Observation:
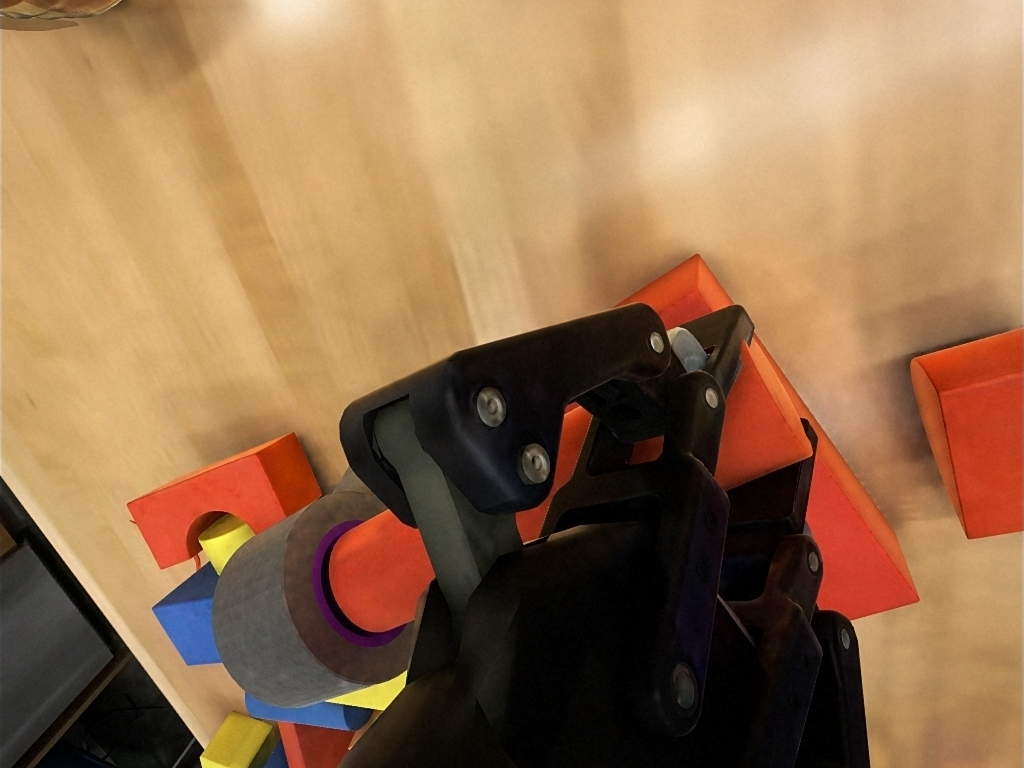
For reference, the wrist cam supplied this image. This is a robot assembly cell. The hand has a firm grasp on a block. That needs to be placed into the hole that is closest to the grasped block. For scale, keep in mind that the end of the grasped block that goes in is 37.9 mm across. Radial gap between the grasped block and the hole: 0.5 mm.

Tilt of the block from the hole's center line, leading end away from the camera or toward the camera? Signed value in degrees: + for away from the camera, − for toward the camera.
-3.7

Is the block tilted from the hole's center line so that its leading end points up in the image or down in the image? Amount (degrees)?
Down, 0.9°

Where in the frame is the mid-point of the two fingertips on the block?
x=746, y=379

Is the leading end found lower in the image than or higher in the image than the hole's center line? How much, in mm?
Higher, 0.2 mm

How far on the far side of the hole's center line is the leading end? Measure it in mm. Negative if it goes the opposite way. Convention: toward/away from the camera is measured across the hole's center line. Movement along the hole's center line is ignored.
-0.2

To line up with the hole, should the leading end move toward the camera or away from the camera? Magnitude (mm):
Away, 0.2 mm

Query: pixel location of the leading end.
x=370, y=578

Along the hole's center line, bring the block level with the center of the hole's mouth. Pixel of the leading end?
x=366, y=580

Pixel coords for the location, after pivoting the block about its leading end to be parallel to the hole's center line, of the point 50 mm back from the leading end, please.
x=471, y=533

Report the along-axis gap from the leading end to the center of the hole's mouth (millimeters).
2.3 mm

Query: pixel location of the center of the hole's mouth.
x=366, y=580

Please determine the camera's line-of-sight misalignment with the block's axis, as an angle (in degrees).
45.7°

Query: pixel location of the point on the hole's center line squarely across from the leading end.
x=371, y=579
